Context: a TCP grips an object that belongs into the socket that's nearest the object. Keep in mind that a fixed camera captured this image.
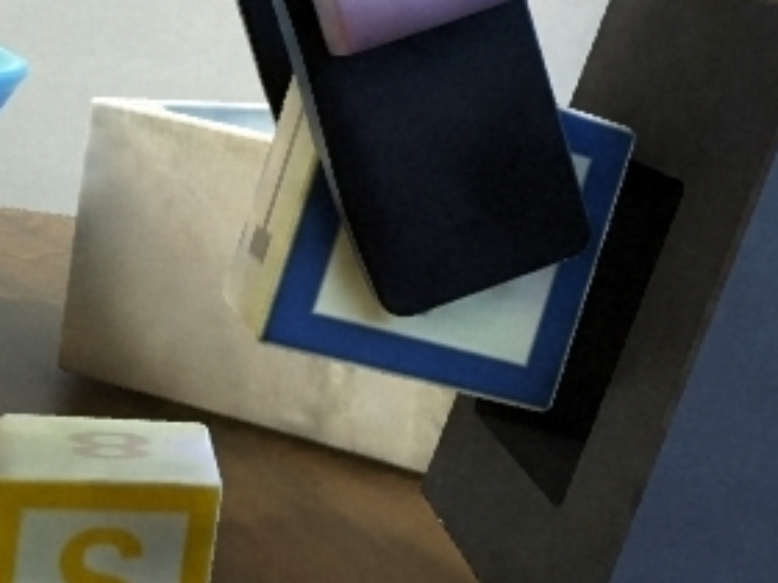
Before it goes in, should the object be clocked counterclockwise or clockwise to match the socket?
clockwise
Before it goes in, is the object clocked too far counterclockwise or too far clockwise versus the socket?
counterclockwise
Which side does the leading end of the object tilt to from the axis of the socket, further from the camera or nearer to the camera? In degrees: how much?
2° nearer
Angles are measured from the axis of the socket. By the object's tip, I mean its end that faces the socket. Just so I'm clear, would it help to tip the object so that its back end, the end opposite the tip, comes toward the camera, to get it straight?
Yes
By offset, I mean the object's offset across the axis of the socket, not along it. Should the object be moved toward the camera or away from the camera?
toward the camera
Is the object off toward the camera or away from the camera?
away from the camera
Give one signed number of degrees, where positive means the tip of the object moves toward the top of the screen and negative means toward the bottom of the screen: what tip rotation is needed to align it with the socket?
-2
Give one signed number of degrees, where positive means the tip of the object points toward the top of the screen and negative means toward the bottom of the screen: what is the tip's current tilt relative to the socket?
2
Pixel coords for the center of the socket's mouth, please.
[569, 307]
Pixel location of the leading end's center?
[553, 255]
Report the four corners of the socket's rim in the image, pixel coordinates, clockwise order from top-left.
[578, 134], [687, 183], [559, 512], [471, 409]
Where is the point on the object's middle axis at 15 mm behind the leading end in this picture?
[422, 217]
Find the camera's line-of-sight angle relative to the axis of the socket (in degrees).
69
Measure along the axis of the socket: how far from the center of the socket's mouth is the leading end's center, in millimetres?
3.0 mm
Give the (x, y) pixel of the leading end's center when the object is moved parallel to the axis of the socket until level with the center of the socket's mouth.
[577, 263]
